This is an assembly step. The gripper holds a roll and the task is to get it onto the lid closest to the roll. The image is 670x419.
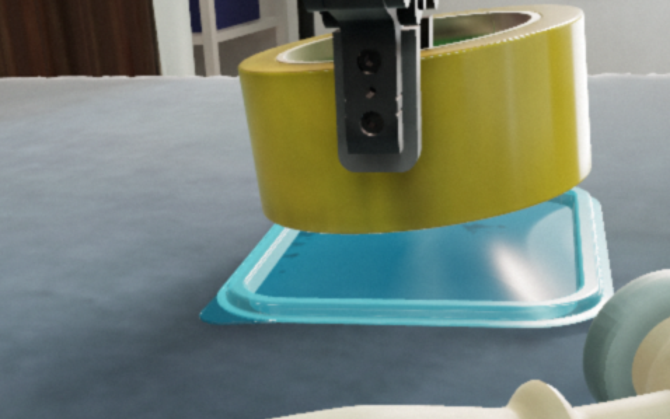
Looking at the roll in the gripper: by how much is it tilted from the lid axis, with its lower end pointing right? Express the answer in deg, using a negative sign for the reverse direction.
5
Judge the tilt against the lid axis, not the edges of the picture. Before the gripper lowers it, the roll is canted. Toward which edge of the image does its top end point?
Left
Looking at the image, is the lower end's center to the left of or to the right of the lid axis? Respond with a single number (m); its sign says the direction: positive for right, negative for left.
-0.0006
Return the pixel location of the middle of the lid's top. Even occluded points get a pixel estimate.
[424, 233]
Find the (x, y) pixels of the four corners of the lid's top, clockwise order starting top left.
[306, 183], [589, 180], [607, 309], [208, 302]
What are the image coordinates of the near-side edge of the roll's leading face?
[422, 231]
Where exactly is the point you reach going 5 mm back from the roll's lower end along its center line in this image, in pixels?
[420, 169]
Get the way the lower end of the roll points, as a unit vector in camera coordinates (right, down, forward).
[0.17, 0.91, 0.37]
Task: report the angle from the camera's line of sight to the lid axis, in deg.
73 degrees
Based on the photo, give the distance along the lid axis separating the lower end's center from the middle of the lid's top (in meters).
0.0171 m
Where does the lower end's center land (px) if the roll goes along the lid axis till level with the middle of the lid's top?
[422, 234]
